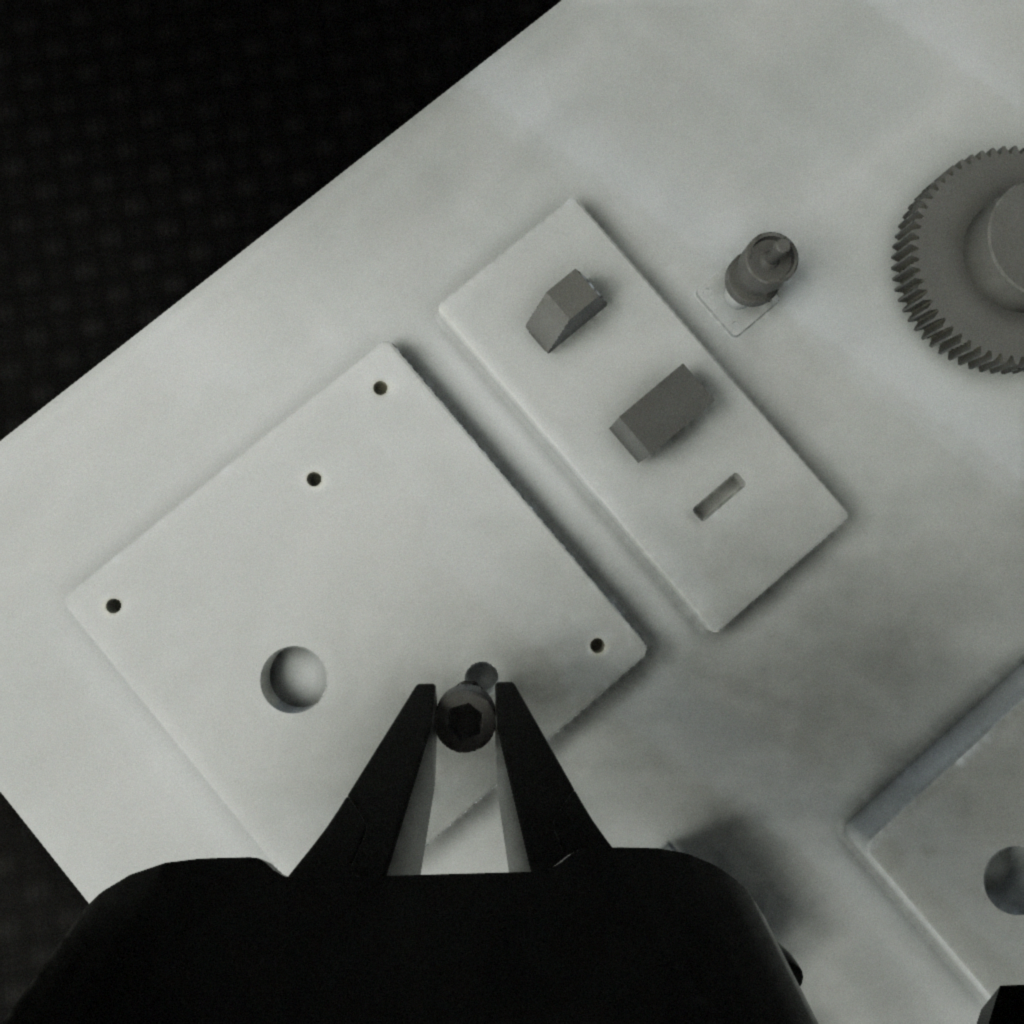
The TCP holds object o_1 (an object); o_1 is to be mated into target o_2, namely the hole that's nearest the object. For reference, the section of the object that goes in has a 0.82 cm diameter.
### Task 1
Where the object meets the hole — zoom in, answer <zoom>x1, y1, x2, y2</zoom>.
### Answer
<zoom>420, 640, 530, 750</zoom>
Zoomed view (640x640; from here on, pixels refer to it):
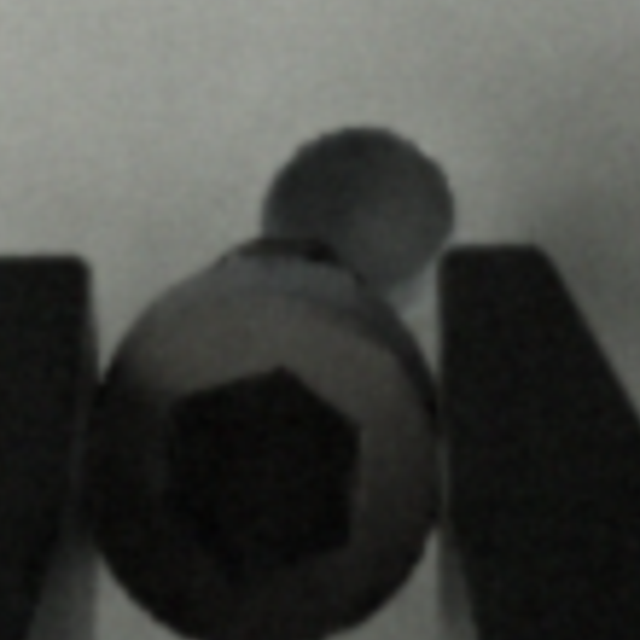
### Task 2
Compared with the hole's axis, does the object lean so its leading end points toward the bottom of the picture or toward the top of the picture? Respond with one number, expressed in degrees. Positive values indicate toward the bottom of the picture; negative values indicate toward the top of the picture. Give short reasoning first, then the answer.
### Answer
Leading end at (280, 331)
20 mm back along its center line: (268, 427)
If it were straight, that would be at (260, 433)
The difference has a component of 5.2 px toward the top of the picture
At about 27.0 px/mm, that's 5.2 / 27.0 = 0.2 mm
Its back end leans asin(0.2 / 20) = 1° that way, so its leading end points toward the bottom of the picture
=> 1
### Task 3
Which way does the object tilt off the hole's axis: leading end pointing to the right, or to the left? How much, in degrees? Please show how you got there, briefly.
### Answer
Leading end at (280, 331)
20 mm back along its center line: (268, 427)
If it were straight, that would be at (260, 433)
The difference has a component of 7.7 px to the right
At about 26.58 px/mm, that's 7.7 / 26.58 = 0.3 mm
Its back end leans asin(0.3 / 20) = 1° that way, so its leading end points to the left
=> Left, 1°
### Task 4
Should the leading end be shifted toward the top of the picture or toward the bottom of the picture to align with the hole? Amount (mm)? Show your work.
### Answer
Leading end at (280, 331), hole at (360, 229)
Gap along the axis ≈ 11.0 mm
Pushed straight in, it lands at (290, 284)
Its miss has a component of 54.9 px toward the bottom of the picture
Scale that way ≈ 22.43 px/mm
Offset = 54.9 / 22.43 = 2.4 mm
=> Up, 2.4 mm
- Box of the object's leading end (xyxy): [183, 232, 378, 430]
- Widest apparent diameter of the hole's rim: 200 px
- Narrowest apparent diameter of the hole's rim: 195 px
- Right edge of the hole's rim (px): (459, 228)
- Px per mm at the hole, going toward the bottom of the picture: 22.4
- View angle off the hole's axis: 9°
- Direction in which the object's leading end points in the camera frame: [-0.04, 0.08, 1.00]
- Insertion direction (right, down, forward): [-0.02, 0.07, 1.00]
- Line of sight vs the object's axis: 10°
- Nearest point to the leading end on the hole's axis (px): (356, 272)
